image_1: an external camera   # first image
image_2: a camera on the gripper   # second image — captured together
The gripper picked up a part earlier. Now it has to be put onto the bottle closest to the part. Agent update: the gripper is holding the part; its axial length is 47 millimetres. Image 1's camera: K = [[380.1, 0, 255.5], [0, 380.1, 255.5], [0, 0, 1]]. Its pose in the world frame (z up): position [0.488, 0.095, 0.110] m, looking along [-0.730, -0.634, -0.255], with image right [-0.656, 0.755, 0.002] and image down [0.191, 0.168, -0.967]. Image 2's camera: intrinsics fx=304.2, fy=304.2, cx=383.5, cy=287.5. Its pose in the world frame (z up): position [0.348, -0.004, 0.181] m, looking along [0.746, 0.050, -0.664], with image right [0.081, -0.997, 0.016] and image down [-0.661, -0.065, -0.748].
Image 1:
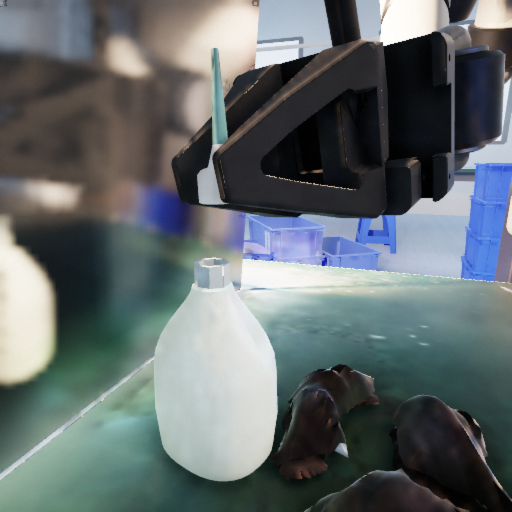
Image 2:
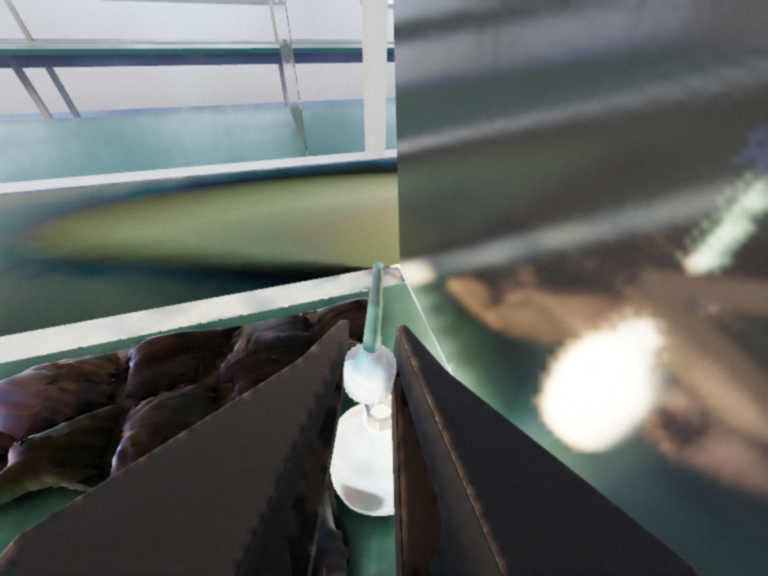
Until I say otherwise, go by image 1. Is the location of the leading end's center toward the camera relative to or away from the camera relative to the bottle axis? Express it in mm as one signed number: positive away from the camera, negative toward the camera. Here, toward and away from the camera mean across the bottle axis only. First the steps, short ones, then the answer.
Image 1: leading end at (224, 202), bottle at (211, 262)
Image 2: leading end at (368, 380), bottle at (381, 406)
Let g be the gap along the axis, d the offset away from image 1's camera, and s the offset to the right in image 1
s ≈ 4.6 mm
In image 1 it looks 19.7 mm out along the axis: 0.96 g + 0.27 d = 19.7
In image 2 it looks 7.4 mm out along the axis: 0.46 g - 0.65 d - 0.61 s = 7.4
Solving: g = 20.8 mm, d = -1.0 mm
Answer: -1.0

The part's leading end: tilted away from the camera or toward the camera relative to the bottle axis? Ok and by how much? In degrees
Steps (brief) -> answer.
If it were straight, the part would be seen about 83° from end-on
It's seen about 86° from end-on
Its rear end leans 86 - 83 = 3° away from the camera, so its leading end points toward the camera
Answer: toward, 3°

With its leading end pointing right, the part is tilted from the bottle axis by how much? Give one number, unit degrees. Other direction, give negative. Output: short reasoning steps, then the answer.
Leading end at (224, 202)
30 mm back along its center line: (218, 106)
If it were straight, that would be at (222, 106)
The difference has a component of 3.8 px left
At about 3.21 px/mm, that's 3.8 / 3.21 = 1.2 mm
Its rear end leans asin(1.2 / 30) = 2° that way, so its leading end points right
Answer: +2

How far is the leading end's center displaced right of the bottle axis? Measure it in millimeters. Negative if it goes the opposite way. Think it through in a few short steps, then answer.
Leading end at (224, 202), bottle at (211, 262)
Gap along the axis ≈ 20.7 mm
Pushed straight on, it lands at (225, 262)
Its miss has a component of 13.4 px right
Scale that way ≈ 2.9 px/mm
Offset = 13.4 / 2.9 = 4.6 mm
Answer: +4.6
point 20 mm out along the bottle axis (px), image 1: (210, 204)
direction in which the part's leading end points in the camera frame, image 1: [0.04, 0.98, 0.21]
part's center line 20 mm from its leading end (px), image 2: (371, 341)
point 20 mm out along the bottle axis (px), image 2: (381, 375)
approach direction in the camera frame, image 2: [-0.02, 0.75, 0.66]
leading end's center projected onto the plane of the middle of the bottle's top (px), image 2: (369, 412)
